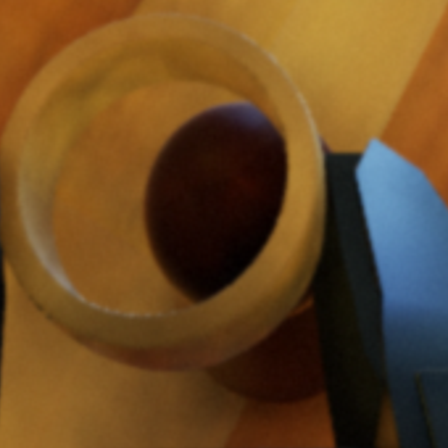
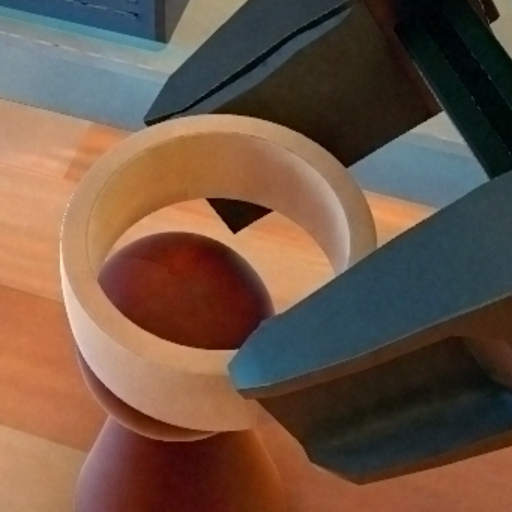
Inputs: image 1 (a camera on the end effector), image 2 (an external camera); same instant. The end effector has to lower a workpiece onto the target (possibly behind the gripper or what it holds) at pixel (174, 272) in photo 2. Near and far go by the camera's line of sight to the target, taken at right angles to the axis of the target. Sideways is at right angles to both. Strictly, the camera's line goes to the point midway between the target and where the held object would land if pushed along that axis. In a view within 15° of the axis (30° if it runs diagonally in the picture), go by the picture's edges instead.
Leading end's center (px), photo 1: (174, 202)
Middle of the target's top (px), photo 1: (235, 176)
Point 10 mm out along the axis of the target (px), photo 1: (227, 153)
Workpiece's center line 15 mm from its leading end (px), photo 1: (151, 167)
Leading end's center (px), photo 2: (216, 297)
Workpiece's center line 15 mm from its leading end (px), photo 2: (217, 236)
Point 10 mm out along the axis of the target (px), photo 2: (174, 230)
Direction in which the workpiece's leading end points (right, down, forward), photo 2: [0.07, 0.61, 0.79]
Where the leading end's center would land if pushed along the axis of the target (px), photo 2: (216, 312)
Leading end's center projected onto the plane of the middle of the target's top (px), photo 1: (178, 209)

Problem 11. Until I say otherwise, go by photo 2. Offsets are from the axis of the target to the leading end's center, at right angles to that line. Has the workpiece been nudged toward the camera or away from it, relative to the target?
Toward it

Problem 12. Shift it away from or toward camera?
Away

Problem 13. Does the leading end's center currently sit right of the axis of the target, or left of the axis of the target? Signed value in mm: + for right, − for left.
6

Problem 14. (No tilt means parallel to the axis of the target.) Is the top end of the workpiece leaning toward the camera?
Yes
